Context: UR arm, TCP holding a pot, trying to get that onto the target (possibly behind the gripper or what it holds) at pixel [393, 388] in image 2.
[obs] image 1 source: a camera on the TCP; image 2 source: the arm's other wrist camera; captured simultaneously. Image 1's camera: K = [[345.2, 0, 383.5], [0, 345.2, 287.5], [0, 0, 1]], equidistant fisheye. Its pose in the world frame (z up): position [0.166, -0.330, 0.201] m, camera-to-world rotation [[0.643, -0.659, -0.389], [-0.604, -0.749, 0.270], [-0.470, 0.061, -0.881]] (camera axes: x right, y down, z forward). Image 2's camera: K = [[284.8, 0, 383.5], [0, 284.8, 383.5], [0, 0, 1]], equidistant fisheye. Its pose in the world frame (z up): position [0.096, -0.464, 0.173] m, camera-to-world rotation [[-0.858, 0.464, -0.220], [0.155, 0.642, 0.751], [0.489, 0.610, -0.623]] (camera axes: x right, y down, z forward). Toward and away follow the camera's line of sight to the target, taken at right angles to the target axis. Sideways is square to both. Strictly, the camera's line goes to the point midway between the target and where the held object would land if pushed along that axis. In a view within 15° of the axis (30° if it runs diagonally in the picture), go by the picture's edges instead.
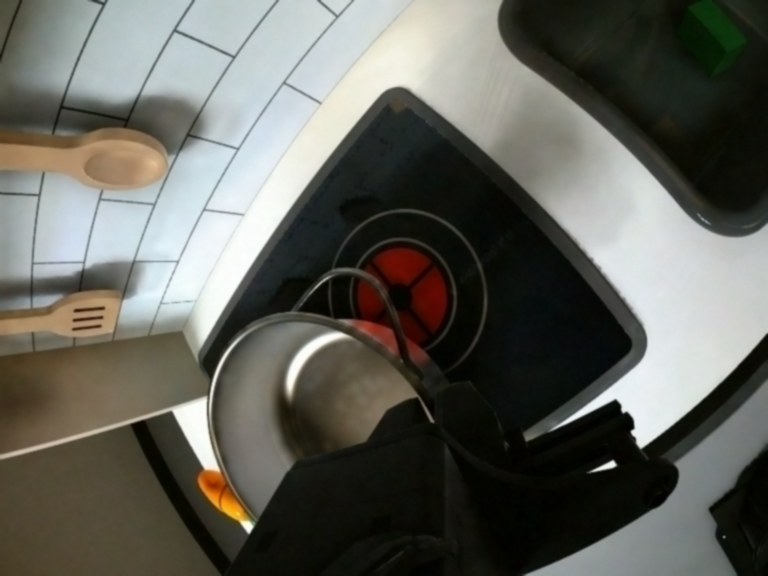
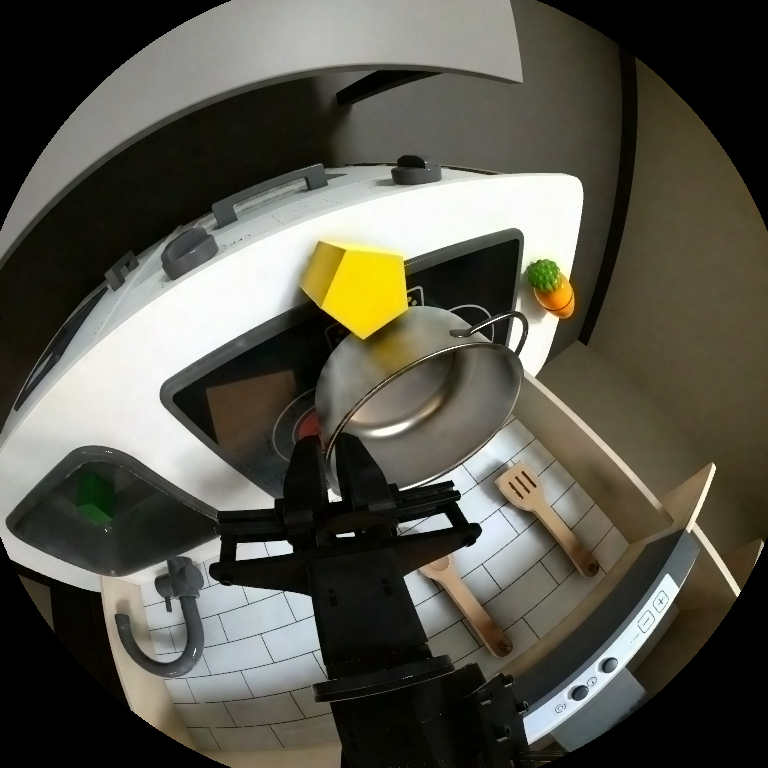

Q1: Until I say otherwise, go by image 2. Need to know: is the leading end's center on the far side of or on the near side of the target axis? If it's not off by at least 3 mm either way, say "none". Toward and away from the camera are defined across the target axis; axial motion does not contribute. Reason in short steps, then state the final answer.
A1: Image 2: leading end at [395, 376], target at [393, 388]
Image 1: leading end at [362, 421], target at [340, 366]
Let g be the gap along the axis, d the offset away from image 2's camera, and s the offset to the right in image 2
s ≈ 7.2 mm
In image 2 it looks -5.1 mm out along the axis: 0.8 g + 0.6 d - 0.01 s = -5.1
In image 1 it looks 31.4 mm across the axis (down is positive): -0.83 d + 0.56 s = 31.4
Solving: g = 18.4 mm, d = -33.0 mm
Answer: near side
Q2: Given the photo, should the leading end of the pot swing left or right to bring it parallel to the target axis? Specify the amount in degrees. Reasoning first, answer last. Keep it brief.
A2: Leading end at [395, 376]
50 mm back along its center line: [433, 434]
If it were straight, that would be at [442, 430]
The difference has a component of 9.7 px left
At about 1.84 px/mm, that's 9.7 / 1.84 = 5.3 mm
Its rear end leans asin(5.3 / 50) = 6° that way, so its leading end points right
Answer: left, 6°
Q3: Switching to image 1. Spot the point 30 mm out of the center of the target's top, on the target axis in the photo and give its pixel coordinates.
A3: [307, 380]
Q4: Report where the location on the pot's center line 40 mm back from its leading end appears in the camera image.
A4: [321, 451]
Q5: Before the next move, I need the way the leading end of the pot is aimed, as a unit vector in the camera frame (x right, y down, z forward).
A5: [0.38, 0.00, 0.92]
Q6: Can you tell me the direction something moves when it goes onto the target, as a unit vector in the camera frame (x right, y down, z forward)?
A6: [0.47, -0.06, 0.88]
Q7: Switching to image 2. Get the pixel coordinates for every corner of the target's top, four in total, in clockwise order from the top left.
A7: [168, 397], [520, 237], [497, 383], [292, 504]
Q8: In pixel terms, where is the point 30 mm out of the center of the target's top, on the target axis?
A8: [414, 414]
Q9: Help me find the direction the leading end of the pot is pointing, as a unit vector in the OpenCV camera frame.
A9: [-0.38, -0.65, 0.66]
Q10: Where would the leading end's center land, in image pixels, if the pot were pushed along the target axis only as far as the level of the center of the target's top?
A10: [381, 360]
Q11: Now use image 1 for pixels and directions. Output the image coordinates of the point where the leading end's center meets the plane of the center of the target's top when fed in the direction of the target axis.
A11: [379, 409]
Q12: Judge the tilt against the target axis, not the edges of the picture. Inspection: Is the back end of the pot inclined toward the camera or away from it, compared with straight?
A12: The back end is inclined 7° toward the camera.
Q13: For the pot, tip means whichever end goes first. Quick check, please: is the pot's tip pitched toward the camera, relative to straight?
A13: No
